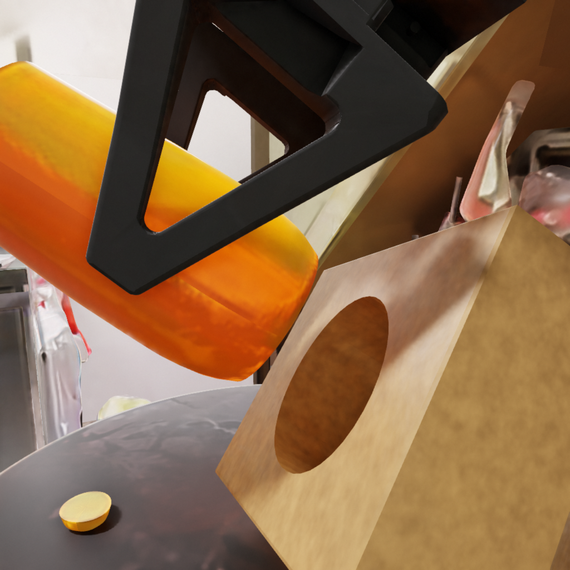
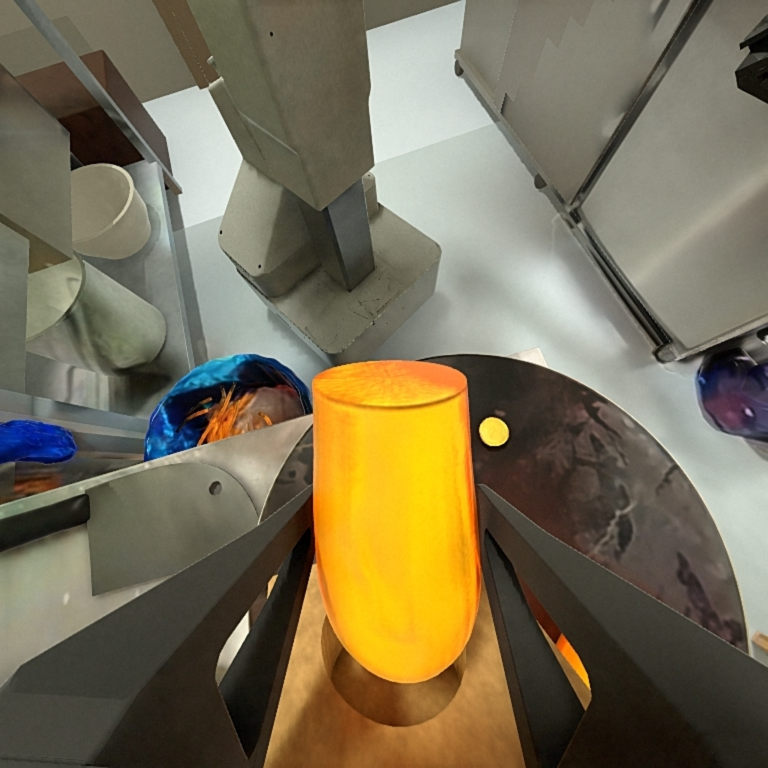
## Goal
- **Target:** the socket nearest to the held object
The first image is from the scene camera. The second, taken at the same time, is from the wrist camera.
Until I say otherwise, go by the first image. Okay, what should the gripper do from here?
Move the held object 8.3 mm toward the bottom of the picture and 2.8 mm nearer to the camera. Then slide it straight in.
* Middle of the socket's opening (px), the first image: (328, 377)
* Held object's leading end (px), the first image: (275, 313)
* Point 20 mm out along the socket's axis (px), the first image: (276, 345)
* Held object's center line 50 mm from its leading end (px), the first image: (132, 222)
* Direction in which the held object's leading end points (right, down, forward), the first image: [0.81, 0.54, 0.23]
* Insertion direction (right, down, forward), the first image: [0.82, 0.53, 0.22]
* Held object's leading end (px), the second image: (399, 609)
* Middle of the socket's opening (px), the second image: (391, 633)
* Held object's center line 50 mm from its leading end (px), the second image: (393, 502)
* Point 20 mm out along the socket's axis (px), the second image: (389, 599)
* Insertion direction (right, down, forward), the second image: [0.05, 0.96, 0.29]
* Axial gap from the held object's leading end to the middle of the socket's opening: 24.8 mm
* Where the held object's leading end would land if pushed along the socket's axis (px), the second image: (400, 653)
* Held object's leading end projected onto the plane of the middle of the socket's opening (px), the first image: (339, 353)
